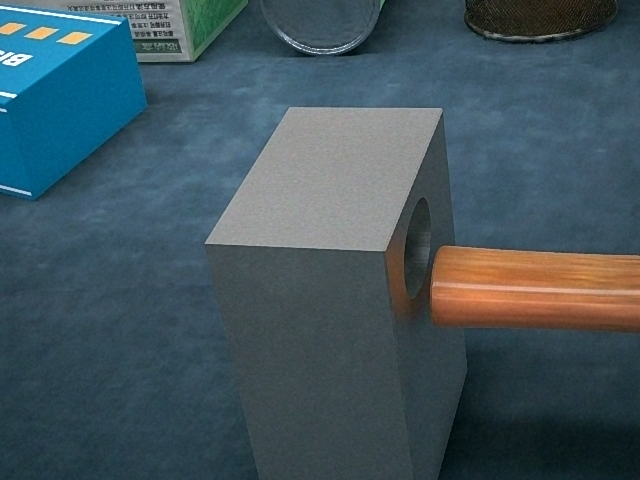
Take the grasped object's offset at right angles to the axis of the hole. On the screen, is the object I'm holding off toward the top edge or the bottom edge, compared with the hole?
bottom
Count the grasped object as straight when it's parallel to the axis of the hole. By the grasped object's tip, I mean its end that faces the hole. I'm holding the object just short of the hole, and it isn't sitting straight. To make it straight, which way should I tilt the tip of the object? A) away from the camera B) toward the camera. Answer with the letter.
A
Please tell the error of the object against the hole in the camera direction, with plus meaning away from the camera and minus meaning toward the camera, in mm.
+8.7 mm
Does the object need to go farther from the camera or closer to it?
Closer to the camera, by 8.7 mm.
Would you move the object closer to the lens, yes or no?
Yes
